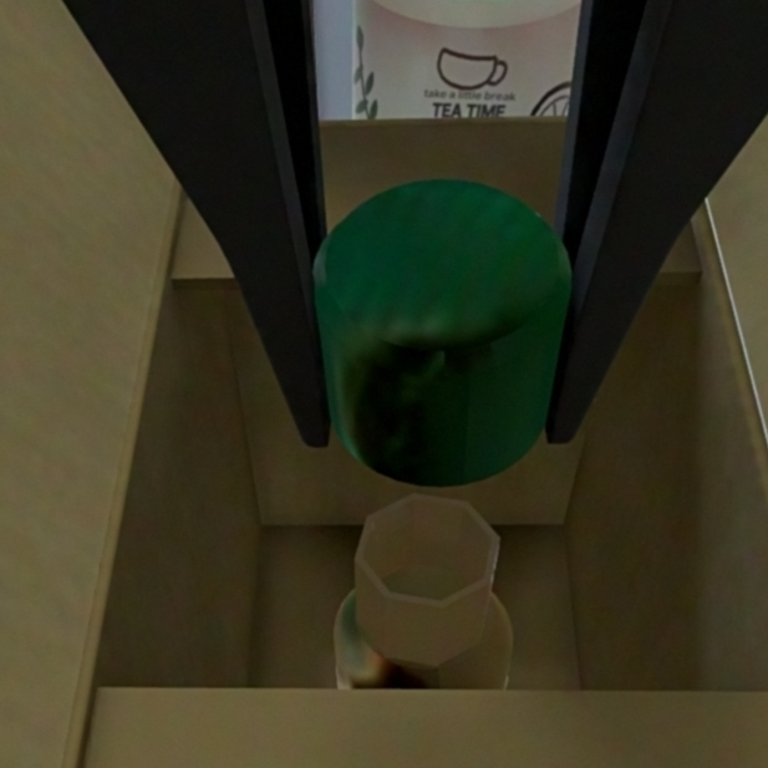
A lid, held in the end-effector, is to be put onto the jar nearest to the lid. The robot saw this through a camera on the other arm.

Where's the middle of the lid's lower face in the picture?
(438, 397)
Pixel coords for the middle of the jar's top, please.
(427, 547)
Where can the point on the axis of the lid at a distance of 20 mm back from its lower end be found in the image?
(443, 281)
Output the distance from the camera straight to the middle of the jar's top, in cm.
17.2 cm
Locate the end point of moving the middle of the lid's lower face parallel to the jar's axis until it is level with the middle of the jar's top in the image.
(425, 564)
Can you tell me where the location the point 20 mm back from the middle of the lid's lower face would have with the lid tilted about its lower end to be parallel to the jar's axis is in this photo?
(447, 266)
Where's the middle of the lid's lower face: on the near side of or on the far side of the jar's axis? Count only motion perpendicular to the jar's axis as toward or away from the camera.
Near side
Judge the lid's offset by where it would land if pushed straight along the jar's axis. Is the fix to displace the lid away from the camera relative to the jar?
Yes
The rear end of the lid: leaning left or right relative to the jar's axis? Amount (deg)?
Left, 1°
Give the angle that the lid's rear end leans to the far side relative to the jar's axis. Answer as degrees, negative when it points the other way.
-8
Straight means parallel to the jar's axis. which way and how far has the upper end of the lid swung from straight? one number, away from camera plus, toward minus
-8°
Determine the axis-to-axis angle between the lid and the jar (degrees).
8°
